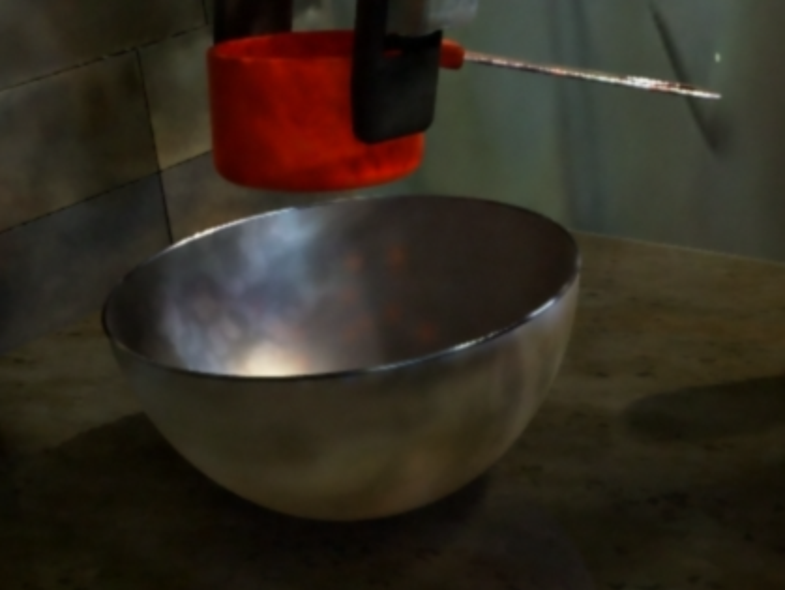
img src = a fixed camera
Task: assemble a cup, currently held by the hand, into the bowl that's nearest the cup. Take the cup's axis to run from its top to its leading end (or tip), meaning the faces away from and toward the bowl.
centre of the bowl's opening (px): (333, 272)
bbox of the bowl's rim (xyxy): [107, 195, 575, 375]
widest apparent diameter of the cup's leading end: 201 px
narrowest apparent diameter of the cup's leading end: 44 px
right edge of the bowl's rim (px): (570, 238)
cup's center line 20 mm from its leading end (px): (315, 92)
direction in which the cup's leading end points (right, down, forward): [0.06, 0.96, 0.27]
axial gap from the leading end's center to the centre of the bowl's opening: 27.4 mm
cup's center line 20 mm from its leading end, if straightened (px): (306, 94)
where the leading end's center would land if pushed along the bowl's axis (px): (333, 272)
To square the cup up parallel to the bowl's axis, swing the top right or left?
left
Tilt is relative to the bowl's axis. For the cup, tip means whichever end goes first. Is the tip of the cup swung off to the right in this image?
No.
